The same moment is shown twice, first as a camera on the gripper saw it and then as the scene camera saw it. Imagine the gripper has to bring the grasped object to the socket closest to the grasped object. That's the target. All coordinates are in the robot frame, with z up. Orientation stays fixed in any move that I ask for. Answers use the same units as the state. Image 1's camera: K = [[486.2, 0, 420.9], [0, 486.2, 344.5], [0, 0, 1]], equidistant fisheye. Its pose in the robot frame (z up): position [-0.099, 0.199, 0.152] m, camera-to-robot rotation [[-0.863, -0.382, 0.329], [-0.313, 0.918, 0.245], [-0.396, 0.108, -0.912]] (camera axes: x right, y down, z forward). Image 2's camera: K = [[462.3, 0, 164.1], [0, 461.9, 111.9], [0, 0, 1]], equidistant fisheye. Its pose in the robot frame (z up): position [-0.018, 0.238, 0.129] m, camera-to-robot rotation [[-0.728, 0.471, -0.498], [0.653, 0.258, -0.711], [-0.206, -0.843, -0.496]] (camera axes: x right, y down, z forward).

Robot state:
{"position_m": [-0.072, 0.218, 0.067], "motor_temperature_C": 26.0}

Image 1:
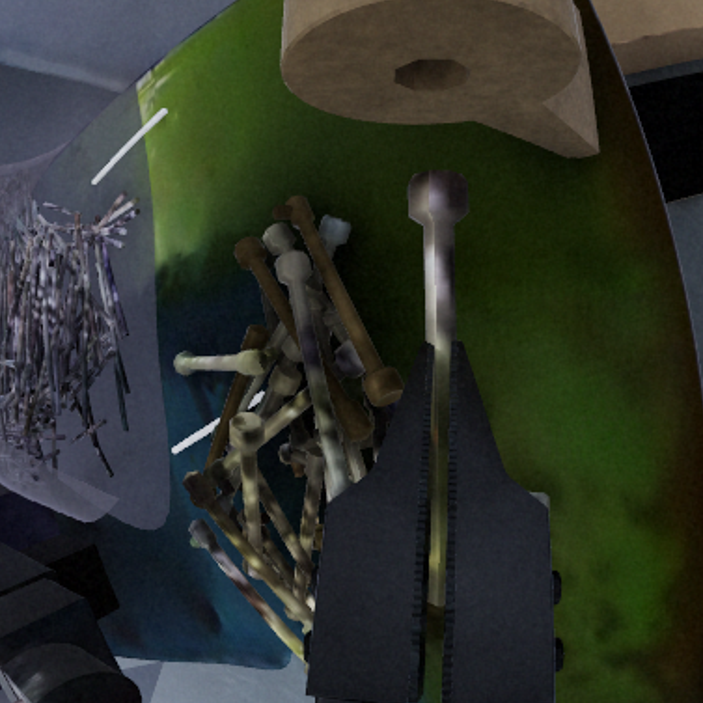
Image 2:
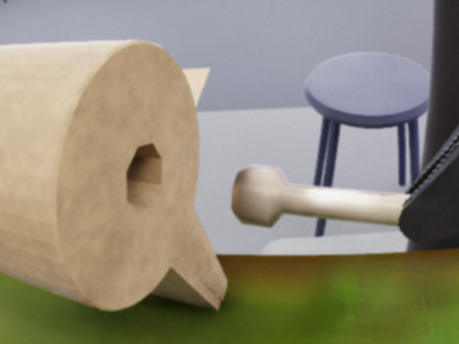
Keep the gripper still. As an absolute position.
[-0.072, 0.218, 0.067]
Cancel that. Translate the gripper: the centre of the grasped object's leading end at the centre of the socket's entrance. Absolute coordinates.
[-0.064, 0.199, 0.067]
